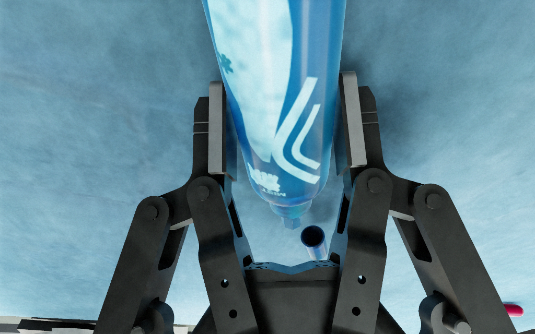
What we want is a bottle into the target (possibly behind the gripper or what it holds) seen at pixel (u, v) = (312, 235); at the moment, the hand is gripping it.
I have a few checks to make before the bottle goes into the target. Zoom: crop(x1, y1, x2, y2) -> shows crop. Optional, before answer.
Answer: crop(250, 170, 350, 270)
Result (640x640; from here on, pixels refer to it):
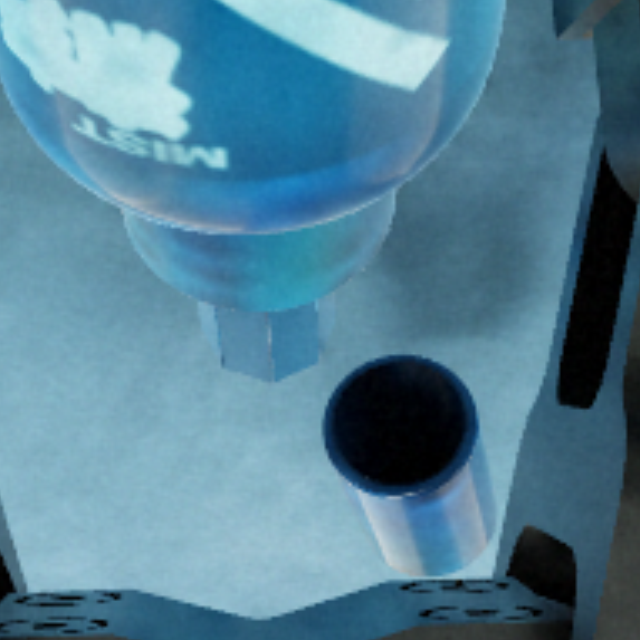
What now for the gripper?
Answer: Swing the bottle's back end 9 degrees left and 3 degrees away from the camera, pivoting on its leading end. Shift the bottle 9.4 mm right. Then push it straight in.
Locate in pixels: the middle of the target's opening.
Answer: [398, 421]
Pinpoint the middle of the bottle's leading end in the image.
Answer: [268, 322]
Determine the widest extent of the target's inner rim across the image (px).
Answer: 133 px
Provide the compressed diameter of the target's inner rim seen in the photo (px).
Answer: 120 px
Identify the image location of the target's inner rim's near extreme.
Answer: [421, 480]
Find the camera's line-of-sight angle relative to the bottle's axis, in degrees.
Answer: 29 degrees
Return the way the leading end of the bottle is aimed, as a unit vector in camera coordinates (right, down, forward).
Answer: [0.11, 0.63, 0.77]
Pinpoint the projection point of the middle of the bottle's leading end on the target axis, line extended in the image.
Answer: [352, 284]
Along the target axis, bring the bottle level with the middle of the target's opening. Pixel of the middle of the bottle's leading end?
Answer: [323, 455]
